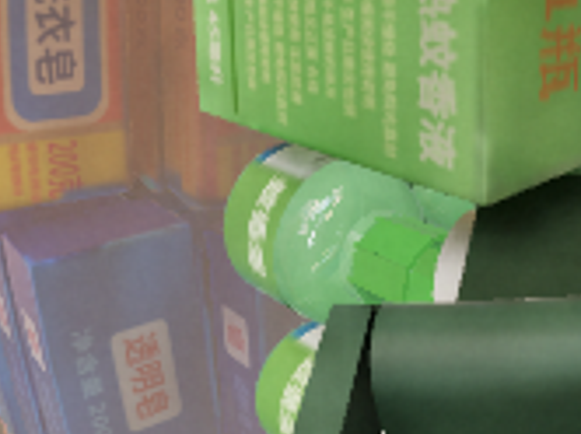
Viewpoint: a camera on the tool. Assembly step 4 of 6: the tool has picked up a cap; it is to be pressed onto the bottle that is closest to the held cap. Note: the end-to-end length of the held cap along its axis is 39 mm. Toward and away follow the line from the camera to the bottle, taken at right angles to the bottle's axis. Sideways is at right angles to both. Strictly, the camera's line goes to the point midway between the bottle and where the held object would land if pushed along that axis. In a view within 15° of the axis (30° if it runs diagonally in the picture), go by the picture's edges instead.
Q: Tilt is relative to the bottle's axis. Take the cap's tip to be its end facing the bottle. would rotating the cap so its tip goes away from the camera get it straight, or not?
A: yes

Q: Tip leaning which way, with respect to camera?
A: Toward the camera.

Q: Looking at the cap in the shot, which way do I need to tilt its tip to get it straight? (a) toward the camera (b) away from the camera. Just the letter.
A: b

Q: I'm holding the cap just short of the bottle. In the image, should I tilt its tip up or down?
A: Up

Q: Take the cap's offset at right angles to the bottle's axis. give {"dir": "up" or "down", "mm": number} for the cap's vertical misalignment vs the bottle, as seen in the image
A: {"dir": "up", "mm": 3.9}

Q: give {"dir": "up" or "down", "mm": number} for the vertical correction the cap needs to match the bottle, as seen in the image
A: {"dir": "down", "mm": 3.9}
